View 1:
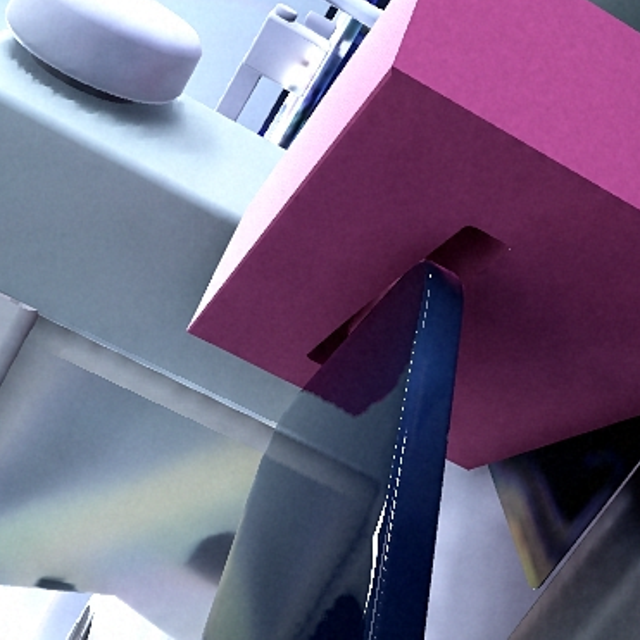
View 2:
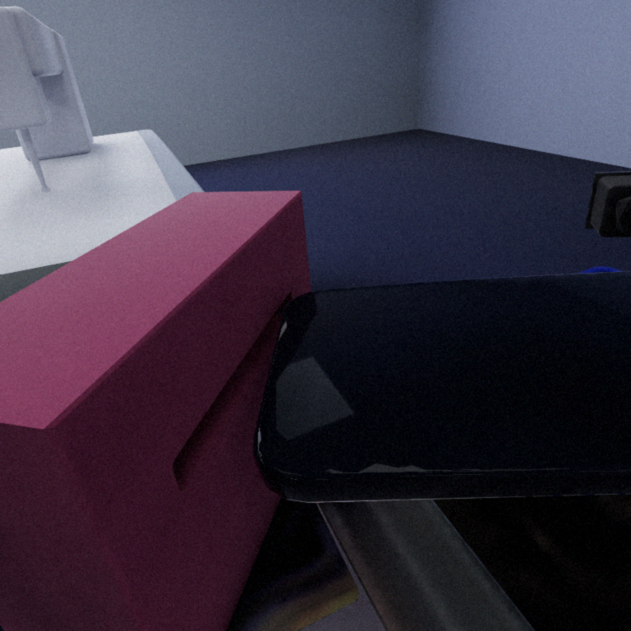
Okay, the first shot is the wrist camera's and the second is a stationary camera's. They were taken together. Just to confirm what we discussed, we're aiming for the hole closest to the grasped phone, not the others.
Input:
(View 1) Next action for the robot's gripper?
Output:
Swing the grasped phone's tail end 3° left and 12° farther from the camera, pivoting on its leading end. Move the grasped phone 4.5 mm right and 3.2 mm closer to the camera. Then push it straight in.
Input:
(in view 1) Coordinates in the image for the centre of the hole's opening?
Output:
x=388, y=311
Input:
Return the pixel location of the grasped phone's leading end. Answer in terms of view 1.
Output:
x=357, y=347
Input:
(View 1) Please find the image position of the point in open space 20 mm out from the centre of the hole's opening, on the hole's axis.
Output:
x=365, y=391
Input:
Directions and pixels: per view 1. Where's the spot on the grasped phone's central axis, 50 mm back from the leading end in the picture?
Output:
x=301, y=576
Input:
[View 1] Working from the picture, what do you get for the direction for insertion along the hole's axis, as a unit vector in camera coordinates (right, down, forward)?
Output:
[0.28, -0.71, 0.64]
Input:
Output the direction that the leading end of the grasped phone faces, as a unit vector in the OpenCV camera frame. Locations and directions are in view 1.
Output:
[0.20, -0.58, 0.79]
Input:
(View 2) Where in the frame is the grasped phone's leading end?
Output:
x=271, y=371
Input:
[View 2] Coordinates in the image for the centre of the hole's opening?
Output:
x=248, y=368
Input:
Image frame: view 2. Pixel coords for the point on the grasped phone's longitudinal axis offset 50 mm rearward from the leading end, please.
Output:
x=451, y=363
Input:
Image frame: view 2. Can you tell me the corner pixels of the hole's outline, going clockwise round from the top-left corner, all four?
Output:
x=291, y=289, x=294, y=314, x=181, y=495, x=170, y=461
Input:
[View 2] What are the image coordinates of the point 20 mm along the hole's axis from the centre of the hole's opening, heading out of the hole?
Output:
x=312, y=374
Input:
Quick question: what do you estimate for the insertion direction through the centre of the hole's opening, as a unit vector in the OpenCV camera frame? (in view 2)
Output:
[-0.96, -0.06, 0.28]
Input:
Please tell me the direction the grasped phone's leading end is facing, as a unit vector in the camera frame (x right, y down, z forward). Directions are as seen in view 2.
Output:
[-0.99, 0.06, 0.10]
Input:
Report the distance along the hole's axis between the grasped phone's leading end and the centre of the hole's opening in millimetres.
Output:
9.4 mm
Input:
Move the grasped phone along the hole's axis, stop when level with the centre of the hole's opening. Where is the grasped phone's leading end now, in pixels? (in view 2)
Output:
x=241, y=368
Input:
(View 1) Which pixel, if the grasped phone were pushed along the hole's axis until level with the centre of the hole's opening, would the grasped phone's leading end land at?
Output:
x=368, y=312
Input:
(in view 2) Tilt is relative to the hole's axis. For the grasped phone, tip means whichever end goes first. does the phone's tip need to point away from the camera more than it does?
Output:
yes
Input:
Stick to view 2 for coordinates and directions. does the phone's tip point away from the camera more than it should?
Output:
no
